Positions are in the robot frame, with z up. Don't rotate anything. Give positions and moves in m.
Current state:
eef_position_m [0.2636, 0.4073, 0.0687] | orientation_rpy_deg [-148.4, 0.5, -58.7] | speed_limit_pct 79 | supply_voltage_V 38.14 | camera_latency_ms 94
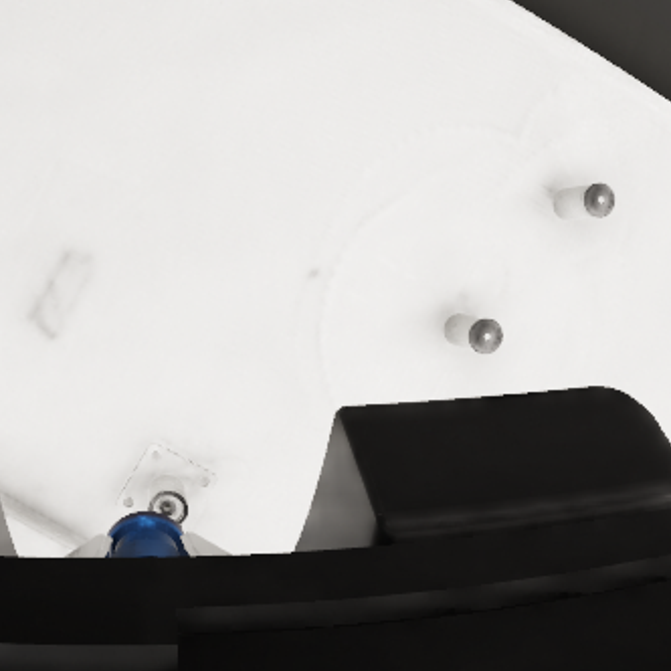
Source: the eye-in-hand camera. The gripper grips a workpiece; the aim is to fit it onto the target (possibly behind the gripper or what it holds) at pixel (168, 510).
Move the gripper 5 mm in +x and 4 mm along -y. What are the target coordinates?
[0.2686, 0.4033, 0.0687]
